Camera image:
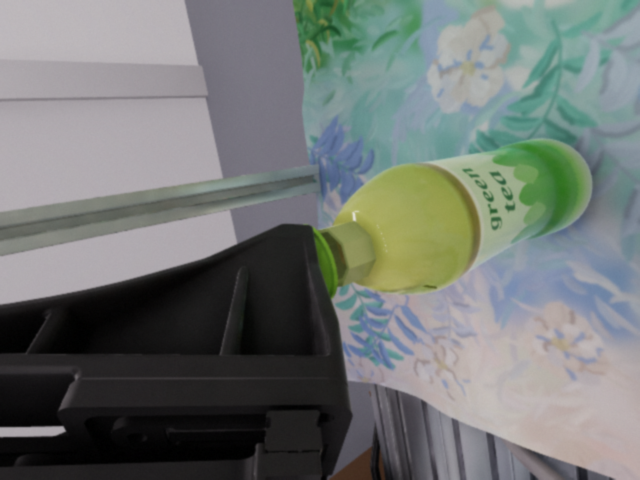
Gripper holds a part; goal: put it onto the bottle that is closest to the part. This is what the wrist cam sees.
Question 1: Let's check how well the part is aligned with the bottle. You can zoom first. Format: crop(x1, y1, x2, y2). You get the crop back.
crop(260, 210, 380, 330)
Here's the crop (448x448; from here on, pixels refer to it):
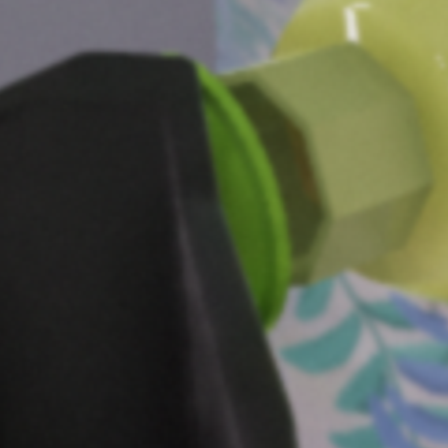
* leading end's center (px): [200, 197]
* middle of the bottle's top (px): [252, 179]
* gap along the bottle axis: 8 mm
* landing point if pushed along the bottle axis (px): [253, 180]
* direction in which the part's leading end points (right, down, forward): [0.83, -0.26, 0.50]
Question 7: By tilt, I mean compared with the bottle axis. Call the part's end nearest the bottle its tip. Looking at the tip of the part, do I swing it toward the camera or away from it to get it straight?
Away
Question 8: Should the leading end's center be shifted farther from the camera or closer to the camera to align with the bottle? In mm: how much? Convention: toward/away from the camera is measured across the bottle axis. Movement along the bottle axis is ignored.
0 mm
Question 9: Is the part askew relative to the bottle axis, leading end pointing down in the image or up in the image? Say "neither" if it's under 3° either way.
neither
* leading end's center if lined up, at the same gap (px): [200, 197]
